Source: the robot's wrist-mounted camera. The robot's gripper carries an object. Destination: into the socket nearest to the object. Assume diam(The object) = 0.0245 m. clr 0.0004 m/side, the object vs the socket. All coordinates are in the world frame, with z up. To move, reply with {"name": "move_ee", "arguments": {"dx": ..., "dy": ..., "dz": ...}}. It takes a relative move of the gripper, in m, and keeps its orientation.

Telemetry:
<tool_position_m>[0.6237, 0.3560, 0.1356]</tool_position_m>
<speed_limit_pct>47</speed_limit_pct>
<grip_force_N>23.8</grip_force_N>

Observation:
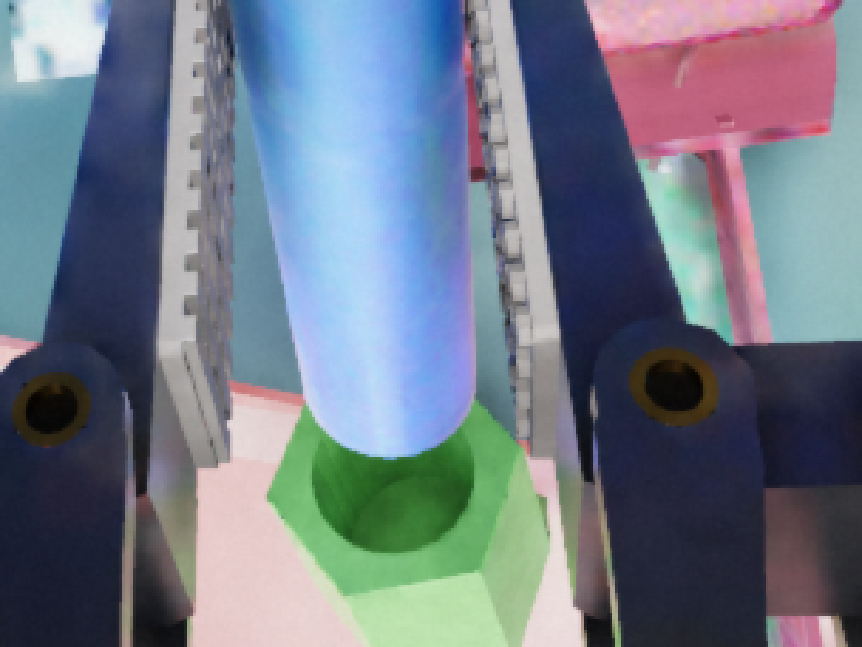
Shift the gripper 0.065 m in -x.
{"name": "move_ee", "arguments": {"dx": -0.0650, "dy": 0.0000, "dz": 0.0000}}
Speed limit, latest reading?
47%
